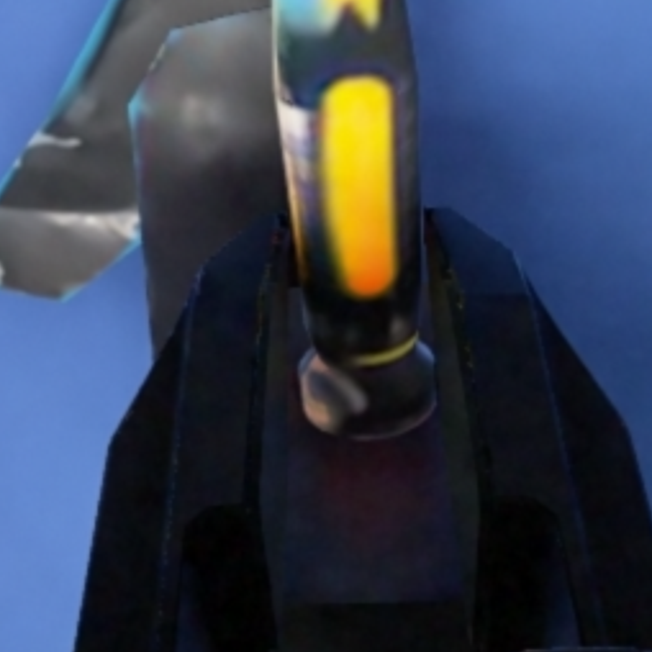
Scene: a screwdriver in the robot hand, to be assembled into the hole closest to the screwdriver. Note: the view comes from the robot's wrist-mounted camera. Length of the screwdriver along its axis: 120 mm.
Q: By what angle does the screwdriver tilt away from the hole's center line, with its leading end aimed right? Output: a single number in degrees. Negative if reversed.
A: 1
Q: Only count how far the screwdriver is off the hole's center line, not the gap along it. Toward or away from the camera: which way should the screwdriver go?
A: Away from the camera
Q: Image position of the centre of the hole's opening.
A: [365, 377]
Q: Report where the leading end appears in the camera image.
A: [369, 401]
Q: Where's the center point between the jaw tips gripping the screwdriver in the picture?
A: [355, 222]
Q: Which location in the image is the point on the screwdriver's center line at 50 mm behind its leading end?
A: [344, 108]
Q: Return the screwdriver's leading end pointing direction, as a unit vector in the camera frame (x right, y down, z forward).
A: [0.10, 0.81, 0.59]
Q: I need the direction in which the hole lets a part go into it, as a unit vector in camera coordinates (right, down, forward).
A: [0.08, 0.81, 0.58]
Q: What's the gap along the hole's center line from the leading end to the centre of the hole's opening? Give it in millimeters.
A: 6.8 mm
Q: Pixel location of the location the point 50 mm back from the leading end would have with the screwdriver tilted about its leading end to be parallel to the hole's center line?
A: [350, 107]
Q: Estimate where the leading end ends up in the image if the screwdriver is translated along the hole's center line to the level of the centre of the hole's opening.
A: [371, 433]
